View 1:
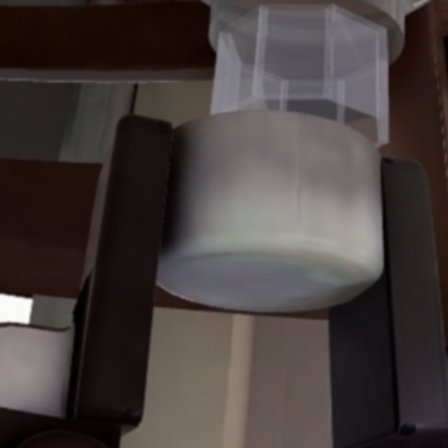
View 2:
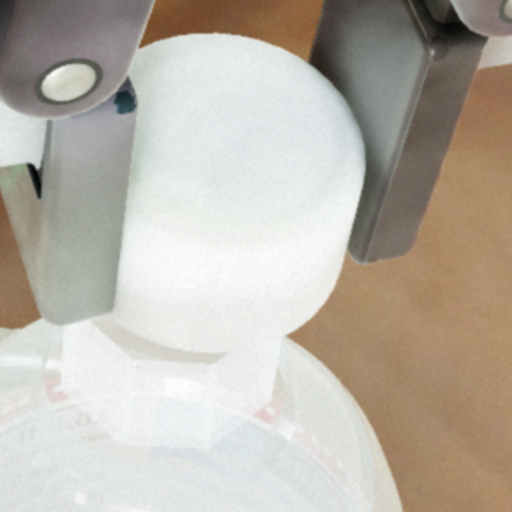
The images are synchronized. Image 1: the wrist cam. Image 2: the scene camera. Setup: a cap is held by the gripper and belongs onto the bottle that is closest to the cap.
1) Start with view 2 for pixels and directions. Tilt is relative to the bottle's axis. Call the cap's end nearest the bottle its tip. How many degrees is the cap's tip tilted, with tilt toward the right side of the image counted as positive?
-2°

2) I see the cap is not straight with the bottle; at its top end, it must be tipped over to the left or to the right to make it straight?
It must be tipped to the left.

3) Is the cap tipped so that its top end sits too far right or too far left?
right

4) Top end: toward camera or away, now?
toward

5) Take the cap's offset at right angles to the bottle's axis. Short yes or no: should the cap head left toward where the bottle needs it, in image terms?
Yes

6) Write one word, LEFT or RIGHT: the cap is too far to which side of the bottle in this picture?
RIGHT

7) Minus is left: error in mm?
2 mm

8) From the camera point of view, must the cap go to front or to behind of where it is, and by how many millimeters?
To front, 4 mm

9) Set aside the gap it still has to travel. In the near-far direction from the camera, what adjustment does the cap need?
Move it nearer the camera.

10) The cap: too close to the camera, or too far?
Too far
